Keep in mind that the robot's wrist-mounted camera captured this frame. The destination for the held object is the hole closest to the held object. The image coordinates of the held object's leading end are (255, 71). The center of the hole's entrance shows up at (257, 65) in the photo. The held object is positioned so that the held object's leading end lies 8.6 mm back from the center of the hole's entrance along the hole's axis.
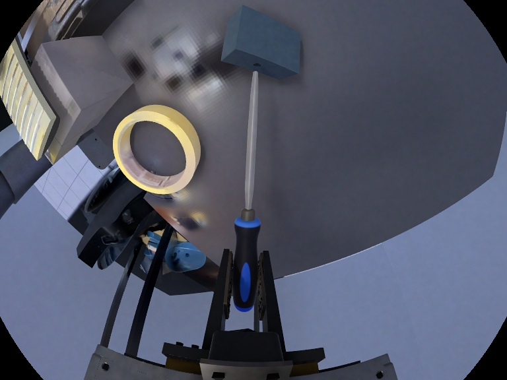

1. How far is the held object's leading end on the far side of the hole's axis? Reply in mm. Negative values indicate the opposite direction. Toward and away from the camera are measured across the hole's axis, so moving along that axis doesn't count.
-6.2
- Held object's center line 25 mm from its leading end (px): (253, 106)
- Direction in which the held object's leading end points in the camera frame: [0.05, -0.98, -0.19]
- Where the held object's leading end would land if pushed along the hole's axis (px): (256, 61)
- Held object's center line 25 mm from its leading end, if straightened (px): (251, 106)
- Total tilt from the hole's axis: 2°
